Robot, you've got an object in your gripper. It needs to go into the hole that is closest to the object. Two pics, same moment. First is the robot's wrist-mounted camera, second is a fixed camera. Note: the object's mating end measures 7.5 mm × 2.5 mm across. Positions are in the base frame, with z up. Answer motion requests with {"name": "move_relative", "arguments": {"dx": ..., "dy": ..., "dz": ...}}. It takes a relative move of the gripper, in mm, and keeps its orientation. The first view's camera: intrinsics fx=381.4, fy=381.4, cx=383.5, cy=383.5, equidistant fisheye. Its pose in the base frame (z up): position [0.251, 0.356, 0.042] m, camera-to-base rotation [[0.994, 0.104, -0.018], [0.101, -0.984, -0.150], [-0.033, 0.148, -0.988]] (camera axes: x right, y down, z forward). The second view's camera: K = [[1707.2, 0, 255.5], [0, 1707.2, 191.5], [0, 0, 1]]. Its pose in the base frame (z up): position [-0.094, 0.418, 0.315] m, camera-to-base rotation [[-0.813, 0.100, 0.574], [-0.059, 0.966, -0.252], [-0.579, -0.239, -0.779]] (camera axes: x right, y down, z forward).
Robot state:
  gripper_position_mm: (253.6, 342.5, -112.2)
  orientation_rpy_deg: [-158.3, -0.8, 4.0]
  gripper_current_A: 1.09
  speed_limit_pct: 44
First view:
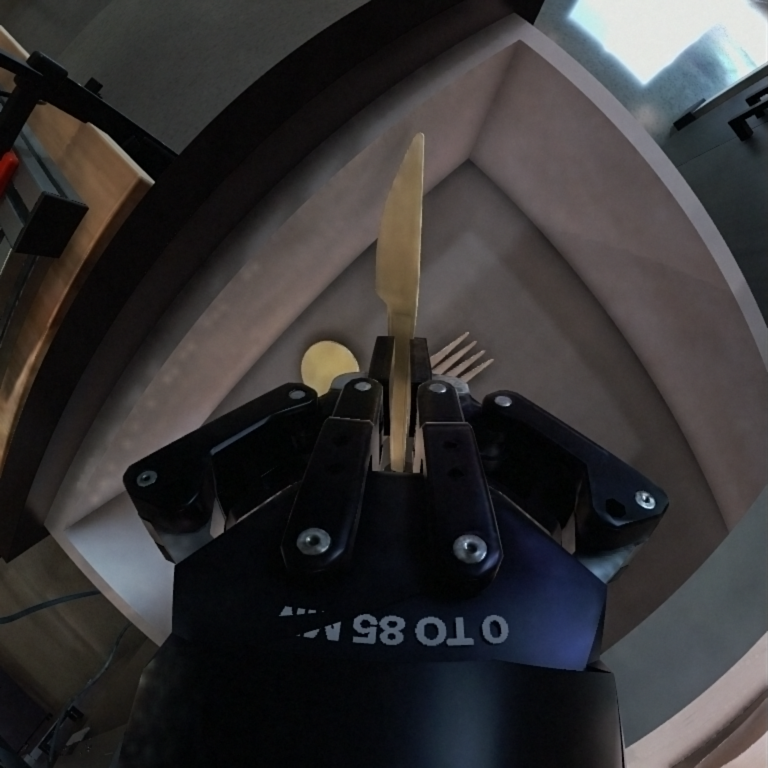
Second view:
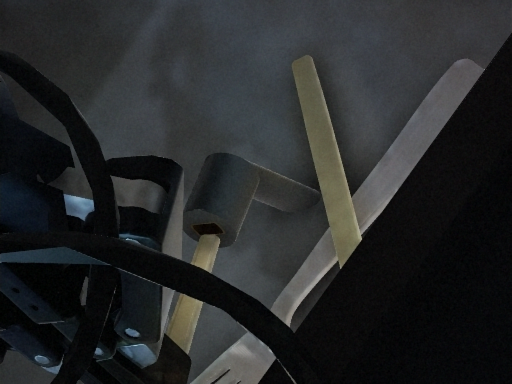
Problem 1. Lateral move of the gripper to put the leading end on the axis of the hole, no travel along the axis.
{"name": "move_relative", "arguments": {"dx": 3.0, "dy": 0.0, "dz": -0.1}}

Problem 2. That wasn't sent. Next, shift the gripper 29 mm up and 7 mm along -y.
{"name": "move_relative", "arguments": {"dx": 0.0, "dy": -7.0, "dz": 29.0}}

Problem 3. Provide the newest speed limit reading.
44%
